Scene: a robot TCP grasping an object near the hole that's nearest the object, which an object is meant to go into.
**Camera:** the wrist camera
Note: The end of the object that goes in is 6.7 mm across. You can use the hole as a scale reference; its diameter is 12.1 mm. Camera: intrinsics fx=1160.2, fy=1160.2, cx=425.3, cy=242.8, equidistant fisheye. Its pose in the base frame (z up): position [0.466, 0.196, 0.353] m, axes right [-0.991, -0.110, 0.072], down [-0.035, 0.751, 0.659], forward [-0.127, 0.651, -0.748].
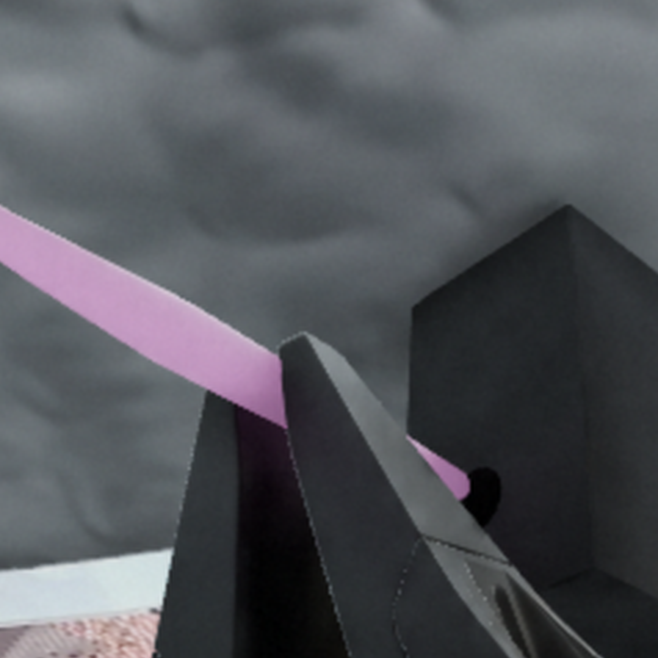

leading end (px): [456, 486]
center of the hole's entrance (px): [474, 501]
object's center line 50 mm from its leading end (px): [308, 408]
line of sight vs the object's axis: 24.9 degrees
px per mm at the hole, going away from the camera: 3.8
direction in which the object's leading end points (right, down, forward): [0.40, 0.38, 0.84]
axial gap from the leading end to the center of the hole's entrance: 2.0 mm
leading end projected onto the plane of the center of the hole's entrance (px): [464, 491]
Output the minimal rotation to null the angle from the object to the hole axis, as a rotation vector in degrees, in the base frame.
[13, 16, 18]
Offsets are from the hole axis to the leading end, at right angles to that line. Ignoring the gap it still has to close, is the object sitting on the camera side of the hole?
No
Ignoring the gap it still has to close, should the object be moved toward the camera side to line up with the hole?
Yes
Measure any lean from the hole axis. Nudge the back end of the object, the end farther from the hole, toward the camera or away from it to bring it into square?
Away from it
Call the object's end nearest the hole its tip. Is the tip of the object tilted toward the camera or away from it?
away
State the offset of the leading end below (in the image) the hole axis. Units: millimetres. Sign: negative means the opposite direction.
-0.7
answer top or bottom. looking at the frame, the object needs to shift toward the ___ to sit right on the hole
bottom
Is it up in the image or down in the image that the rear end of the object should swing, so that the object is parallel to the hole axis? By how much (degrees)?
up, 0.2 degrees
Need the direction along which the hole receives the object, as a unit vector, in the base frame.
[-0.79, 0.61, 0.00]
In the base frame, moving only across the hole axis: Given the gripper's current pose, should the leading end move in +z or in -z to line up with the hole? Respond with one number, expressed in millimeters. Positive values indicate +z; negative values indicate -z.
3.1
